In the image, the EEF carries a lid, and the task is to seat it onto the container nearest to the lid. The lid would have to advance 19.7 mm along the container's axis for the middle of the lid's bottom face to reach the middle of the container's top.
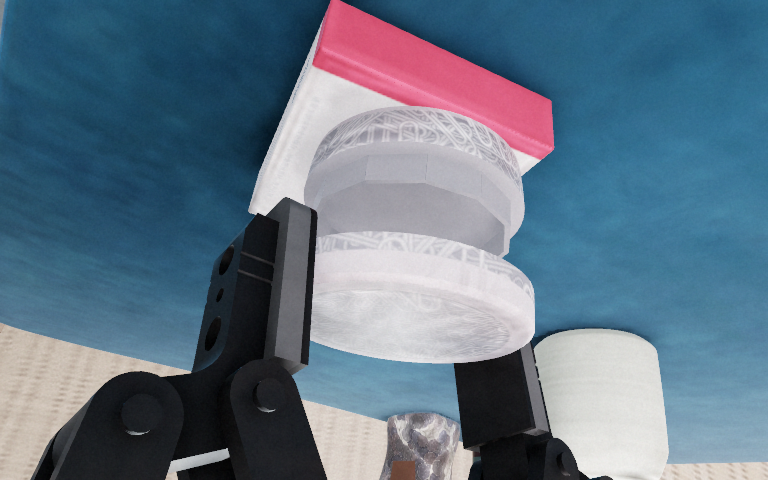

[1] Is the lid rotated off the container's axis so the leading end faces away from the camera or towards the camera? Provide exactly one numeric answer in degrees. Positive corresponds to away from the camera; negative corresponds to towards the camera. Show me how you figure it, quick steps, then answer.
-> If it were straight, the lid would be seen about 66° from end-on
It's seen about 69° from end-on
Its back end leans 69 - 66 = 3° away from the camera, so its leading end points towards the camera
Answer: -3
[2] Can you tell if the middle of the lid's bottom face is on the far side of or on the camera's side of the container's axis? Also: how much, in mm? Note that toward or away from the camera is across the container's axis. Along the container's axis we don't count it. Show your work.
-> Leading end at (402,291), container at (409,238)
Gap along the axis ≈ 19.7 mm
Pushed straight on, it lands at (409,223)
Its miss has a component of 15.1 px towards the camera
Scale that way ≈ 1.87 px/mm
Offset = 15.1 / 1.87 = 8.1 mm
Answer: 8.1 mm to the camera's side
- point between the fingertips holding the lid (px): (394,277)
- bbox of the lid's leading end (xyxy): [276, 231, 533, 331]
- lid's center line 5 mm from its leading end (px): (400,310)
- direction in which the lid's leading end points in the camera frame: [0.12, -0.89, 0.45]
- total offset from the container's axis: 8.1 mm
